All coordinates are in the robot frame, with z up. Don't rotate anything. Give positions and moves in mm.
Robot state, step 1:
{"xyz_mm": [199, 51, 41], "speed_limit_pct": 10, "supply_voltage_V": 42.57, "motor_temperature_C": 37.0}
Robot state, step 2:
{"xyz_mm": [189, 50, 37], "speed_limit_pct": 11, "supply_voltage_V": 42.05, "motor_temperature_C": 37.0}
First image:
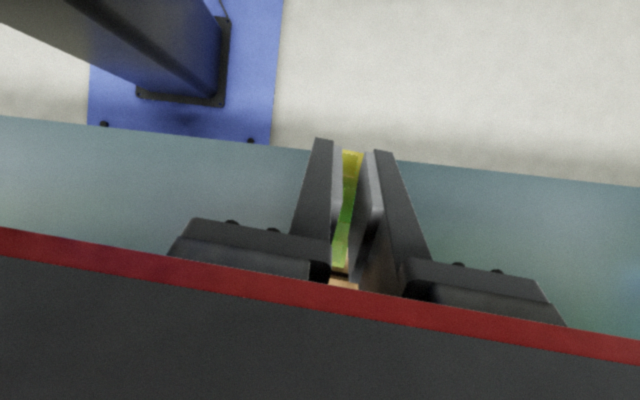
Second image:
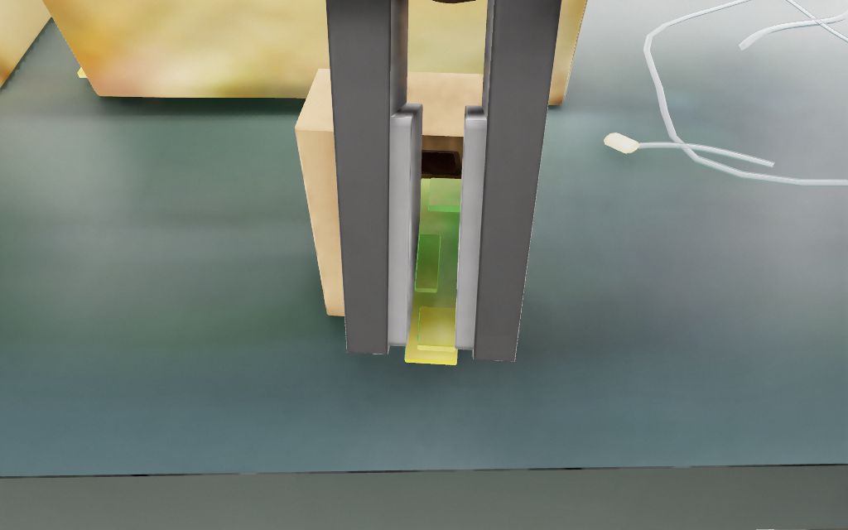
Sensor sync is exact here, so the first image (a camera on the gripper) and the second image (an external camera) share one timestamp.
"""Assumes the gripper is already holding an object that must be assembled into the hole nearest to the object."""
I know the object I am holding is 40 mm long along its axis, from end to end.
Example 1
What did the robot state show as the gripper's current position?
[189, 50, 37]
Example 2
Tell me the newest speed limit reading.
11%
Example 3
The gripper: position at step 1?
[199, 51, 41]
